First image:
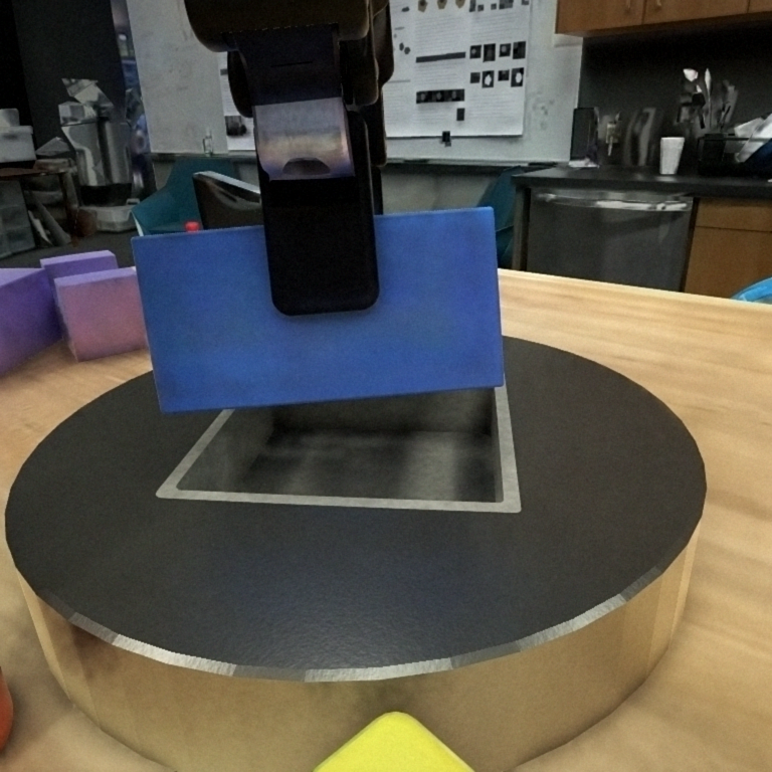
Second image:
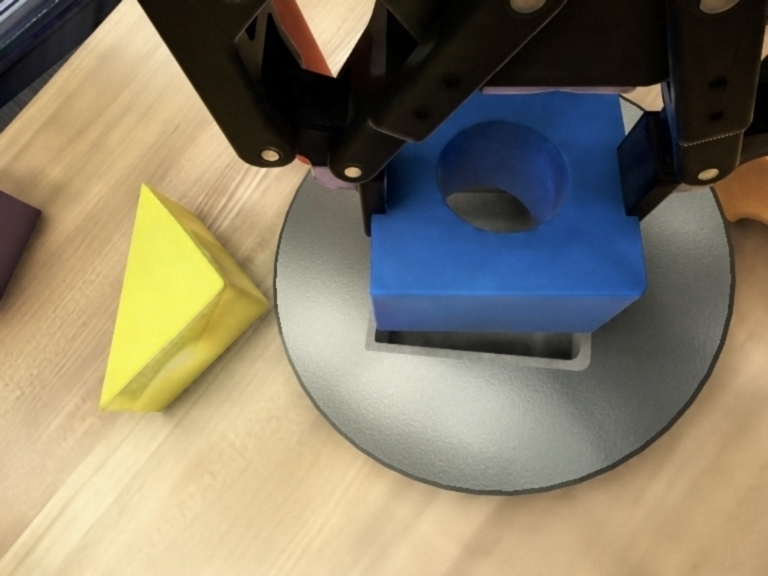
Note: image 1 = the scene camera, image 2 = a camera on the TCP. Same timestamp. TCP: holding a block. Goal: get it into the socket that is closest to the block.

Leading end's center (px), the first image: (344, 368)
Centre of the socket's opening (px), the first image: (359, 420)
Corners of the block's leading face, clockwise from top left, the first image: (156, 416), (241, 356), (467, 337), (506, 387)
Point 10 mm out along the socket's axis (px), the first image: (357, 388)
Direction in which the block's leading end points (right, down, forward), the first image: [0.09, 0.97, 0.21]
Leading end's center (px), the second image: (482, 231)
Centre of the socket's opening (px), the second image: (479, 254)
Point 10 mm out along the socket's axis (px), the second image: (478, 245)
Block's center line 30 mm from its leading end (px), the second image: (497, 188)
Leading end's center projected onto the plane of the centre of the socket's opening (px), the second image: (483, 246)
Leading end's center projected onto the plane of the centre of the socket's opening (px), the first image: (347, 418)
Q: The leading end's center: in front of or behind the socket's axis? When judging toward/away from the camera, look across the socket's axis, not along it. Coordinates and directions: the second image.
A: Behind
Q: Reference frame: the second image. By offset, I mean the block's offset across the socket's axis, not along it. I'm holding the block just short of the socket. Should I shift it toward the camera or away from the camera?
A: I should shift it toward the camera.
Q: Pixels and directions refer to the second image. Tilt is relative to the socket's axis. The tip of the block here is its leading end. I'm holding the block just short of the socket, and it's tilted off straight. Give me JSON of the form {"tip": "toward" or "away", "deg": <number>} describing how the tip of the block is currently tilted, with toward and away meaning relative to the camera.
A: {"tip": "toward", "deg": 2.5}
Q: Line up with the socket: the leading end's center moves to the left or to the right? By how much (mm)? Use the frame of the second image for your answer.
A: Left, 1.8 mm
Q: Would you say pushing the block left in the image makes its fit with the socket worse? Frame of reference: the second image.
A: No
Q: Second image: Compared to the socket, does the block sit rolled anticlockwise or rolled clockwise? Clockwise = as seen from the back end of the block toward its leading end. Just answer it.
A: Anticlockwise
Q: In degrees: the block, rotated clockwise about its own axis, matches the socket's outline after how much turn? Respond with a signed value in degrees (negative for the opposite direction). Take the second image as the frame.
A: 6.6
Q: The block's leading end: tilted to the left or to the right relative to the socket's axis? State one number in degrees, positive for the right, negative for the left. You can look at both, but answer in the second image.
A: -11.1
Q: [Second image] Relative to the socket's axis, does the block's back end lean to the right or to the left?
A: Right
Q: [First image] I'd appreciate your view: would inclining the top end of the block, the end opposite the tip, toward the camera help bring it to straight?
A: Yes
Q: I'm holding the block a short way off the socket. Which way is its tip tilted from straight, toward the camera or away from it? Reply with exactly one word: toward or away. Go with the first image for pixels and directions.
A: toward
